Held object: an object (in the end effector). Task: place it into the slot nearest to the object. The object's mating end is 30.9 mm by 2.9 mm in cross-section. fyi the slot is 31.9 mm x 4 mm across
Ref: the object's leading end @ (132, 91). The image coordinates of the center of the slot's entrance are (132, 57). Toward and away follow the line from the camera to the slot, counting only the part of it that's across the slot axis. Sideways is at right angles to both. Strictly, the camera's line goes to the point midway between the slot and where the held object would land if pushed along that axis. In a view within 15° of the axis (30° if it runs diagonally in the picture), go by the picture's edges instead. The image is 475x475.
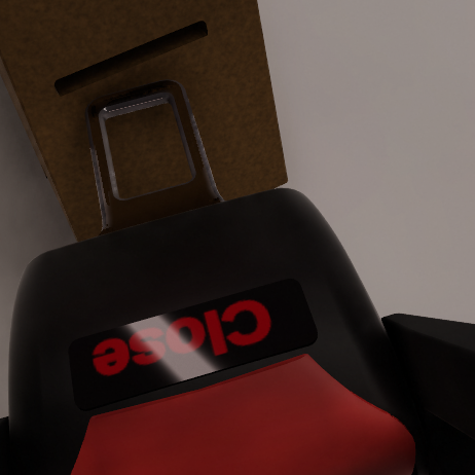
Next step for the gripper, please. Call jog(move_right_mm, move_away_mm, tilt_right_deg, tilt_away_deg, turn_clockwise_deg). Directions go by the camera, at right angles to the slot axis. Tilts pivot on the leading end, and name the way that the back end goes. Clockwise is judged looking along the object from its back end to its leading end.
jog(3.8, -5.7, 13, 0, -1)

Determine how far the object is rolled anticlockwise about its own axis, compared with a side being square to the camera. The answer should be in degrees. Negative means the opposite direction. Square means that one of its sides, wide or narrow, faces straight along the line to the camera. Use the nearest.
1
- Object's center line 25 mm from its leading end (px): (154, 182)
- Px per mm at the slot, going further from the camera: 4.2
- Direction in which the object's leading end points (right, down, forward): [-0.24, -0.63, 0.74]
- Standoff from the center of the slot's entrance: 2 mm
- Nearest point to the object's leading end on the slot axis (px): (135, 61)
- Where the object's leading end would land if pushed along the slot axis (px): (129, 87)
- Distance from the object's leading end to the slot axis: 7 mm
